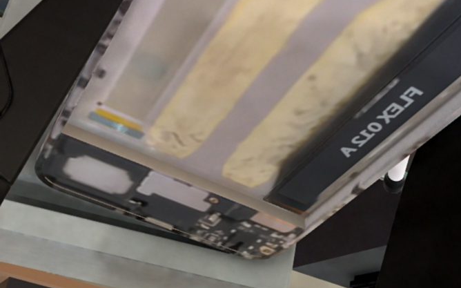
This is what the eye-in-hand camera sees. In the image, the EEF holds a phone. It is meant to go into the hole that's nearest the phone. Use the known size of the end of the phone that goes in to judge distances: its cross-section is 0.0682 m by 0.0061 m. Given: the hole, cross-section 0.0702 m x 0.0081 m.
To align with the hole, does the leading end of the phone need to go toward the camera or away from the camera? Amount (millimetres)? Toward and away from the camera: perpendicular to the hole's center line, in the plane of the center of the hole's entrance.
Away, 0.1 mm
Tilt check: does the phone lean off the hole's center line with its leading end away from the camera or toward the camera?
Toward
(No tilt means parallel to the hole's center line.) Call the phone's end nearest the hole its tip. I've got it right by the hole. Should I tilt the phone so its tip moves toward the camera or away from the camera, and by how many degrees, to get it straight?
Tip away from the camera, 17.3°
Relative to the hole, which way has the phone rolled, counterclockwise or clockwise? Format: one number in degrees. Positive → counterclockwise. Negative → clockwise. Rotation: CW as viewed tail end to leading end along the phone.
-0.9
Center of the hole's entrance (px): (123, 212)
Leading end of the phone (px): (156, 216)
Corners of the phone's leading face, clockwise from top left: (47, 165), (256, 244), (254, 262), (40, 185)
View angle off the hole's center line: 16.3 degrees
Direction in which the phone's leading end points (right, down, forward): [-0.51, 0.52, 0.68]
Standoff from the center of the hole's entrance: 6.4 mm
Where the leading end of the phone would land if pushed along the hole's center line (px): (153, 223)
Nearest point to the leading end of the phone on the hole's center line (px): (124, 206)
